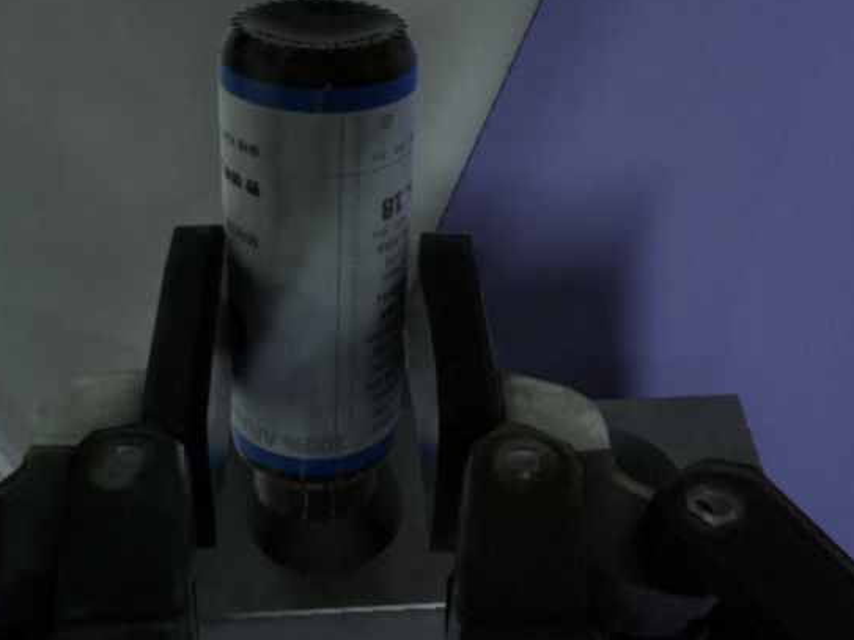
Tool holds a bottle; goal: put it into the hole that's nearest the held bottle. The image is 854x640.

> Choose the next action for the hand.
Swing the bottle's tail end 4 degrees to the left and 15 degrees toward the viewer, pivoting on its leading end. Move the bottle 1.1 mm to the right and 2.4 mm away from the viewer. Then slide it straight in.
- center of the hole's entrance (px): x=324, y=504
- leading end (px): x=314, y=479
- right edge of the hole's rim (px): x=403, y=496
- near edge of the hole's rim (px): x=330, y=574
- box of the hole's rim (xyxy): [244, 440, 403, 574]
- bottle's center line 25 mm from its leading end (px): x=316, y=339
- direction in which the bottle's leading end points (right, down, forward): [-0.04, 0.86, 0.51]
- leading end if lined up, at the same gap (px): x=320, y=465
